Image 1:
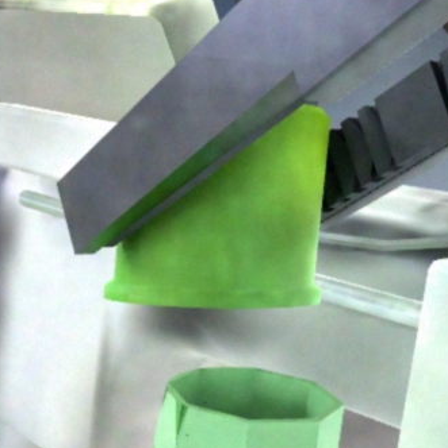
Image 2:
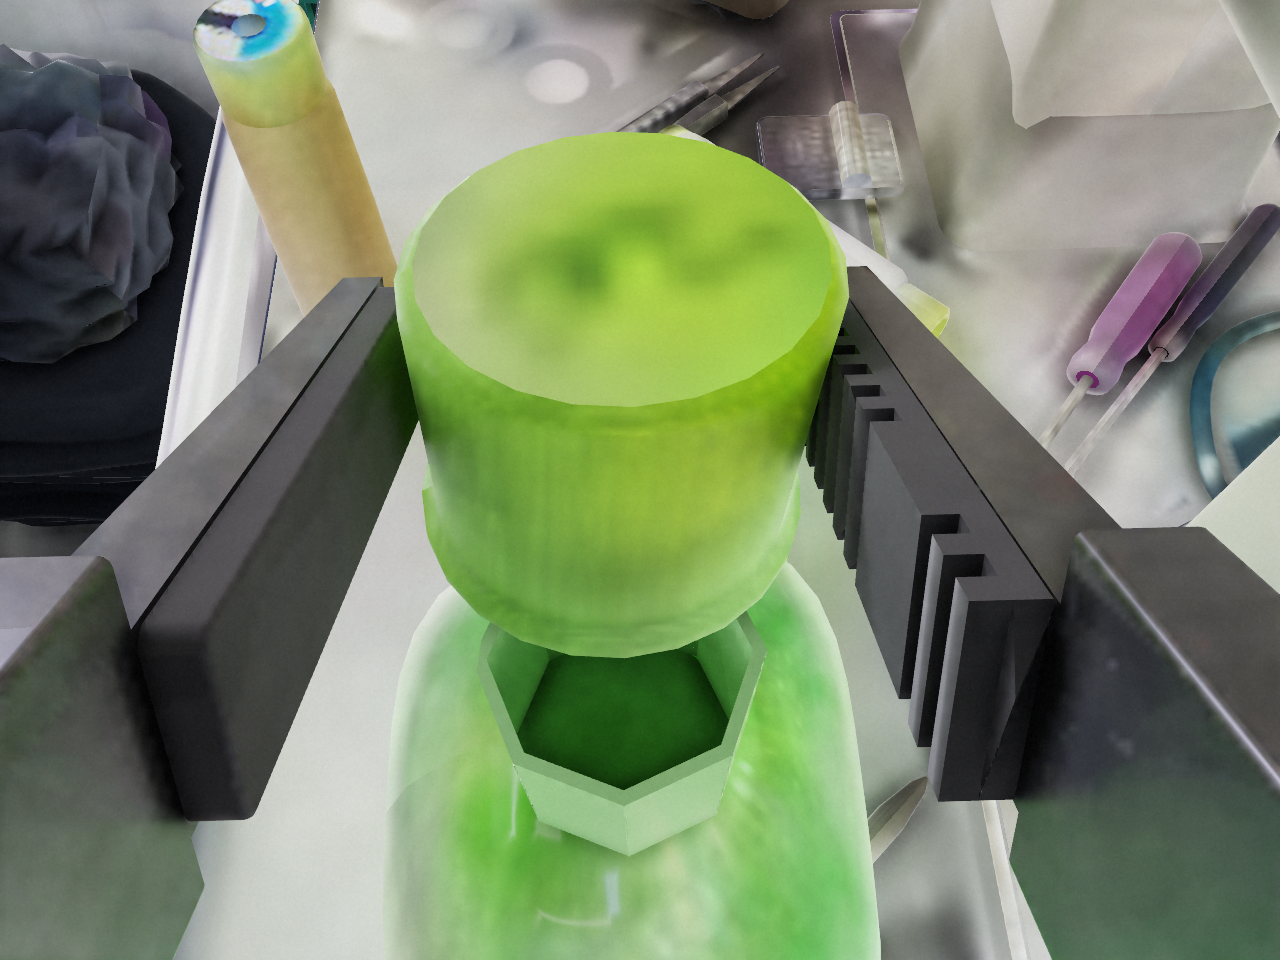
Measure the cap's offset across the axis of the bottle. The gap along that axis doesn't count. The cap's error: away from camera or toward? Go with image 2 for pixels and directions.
Away from the camera.

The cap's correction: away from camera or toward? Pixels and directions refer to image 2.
Toward the camera.

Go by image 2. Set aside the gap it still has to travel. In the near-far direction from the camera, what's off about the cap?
It's too far from the camera.

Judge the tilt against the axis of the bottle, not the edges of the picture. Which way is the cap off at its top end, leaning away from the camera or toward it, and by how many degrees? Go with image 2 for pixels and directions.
Away from the camera, 8.3°

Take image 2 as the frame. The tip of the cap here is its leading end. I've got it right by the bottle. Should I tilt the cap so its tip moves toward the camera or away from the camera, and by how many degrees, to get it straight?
Tip away from the camera, 8.3°
